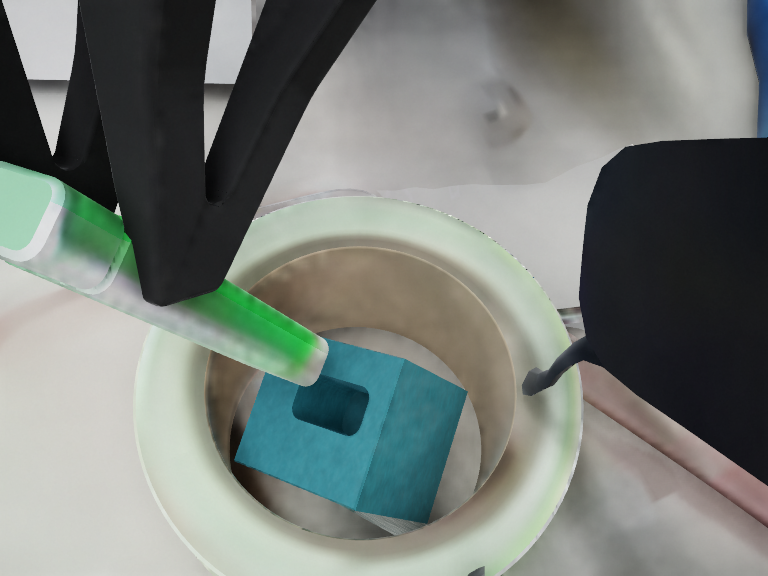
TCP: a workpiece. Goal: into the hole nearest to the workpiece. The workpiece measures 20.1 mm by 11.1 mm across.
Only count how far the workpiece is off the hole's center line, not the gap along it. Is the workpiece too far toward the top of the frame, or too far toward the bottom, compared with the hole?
Too far toward the top

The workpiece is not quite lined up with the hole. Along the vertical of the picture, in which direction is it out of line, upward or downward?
Upward

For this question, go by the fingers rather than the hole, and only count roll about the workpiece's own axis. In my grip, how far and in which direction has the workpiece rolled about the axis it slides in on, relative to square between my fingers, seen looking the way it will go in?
2° clockwise

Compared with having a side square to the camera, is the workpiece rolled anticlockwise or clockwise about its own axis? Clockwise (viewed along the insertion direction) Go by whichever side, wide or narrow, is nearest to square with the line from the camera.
Anticlockwise

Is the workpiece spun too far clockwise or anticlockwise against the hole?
clockwise

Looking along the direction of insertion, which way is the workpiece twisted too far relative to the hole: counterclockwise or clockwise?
clockwise

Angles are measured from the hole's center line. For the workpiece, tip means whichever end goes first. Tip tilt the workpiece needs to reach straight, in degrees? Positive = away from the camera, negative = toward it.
-14°

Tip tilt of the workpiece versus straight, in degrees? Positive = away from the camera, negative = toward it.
+14°

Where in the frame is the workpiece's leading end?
(285, 352)

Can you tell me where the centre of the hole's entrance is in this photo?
(329, 403)

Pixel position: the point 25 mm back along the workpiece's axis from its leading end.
(231, 325)

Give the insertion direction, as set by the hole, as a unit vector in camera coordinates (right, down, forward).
[0.50, 0.32, 0.80]

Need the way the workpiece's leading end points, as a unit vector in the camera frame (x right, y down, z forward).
[0.29, 0.28, 0.92]

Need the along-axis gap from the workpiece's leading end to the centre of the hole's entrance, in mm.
20.2

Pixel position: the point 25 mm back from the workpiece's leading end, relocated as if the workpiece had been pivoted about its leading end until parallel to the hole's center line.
(207, 318)

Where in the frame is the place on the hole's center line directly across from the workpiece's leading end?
(277, 383)

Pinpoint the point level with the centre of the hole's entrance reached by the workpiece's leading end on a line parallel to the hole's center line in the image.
(336, 373)

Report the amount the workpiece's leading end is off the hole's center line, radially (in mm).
7.1

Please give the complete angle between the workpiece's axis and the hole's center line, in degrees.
14
